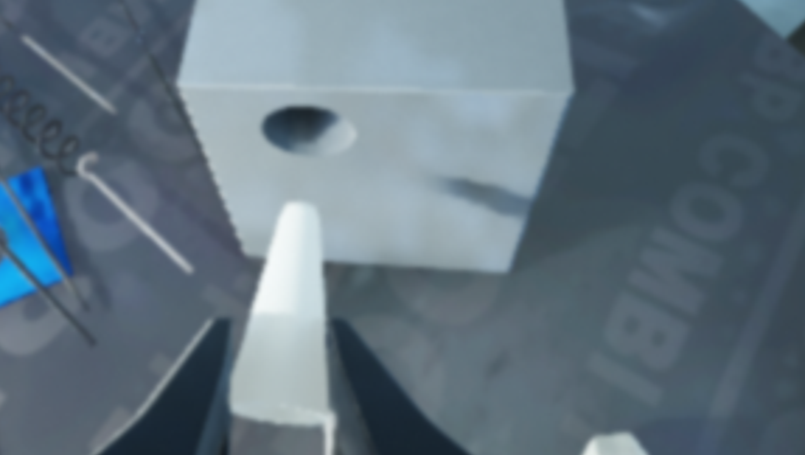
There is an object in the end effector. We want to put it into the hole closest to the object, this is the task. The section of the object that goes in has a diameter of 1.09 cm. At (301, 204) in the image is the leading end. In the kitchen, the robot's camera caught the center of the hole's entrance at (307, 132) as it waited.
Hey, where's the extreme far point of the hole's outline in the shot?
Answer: (305, 155)
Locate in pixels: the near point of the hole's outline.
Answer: (310, 106)
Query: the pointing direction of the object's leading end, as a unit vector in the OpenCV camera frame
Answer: [0.12, -0.85, 0.51]
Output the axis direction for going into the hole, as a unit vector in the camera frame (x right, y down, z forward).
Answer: [0.12, -0.84, 0.54]
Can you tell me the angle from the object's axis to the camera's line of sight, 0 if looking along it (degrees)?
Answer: 66
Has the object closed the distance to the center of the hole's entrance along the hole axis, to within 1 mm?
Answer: no
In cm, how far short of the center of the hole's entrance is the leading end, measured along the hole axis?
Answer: 1.27 cm
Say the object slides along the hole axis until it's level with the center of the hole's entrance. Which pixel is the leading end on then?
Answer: (308, 140)
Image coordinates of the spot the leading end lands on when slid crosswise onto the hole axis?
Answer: (300, 197)
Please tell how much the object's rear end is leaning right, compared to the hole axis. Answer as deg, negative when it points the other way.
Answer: 0
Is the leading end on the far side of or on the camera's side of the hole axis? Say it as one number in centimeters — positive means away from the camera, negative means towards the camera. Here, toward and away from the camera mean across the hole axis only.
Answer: 0.25
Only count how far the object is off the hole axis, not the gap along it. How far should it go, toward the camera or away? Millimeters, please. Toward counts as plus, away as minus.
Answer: +2.5 mm
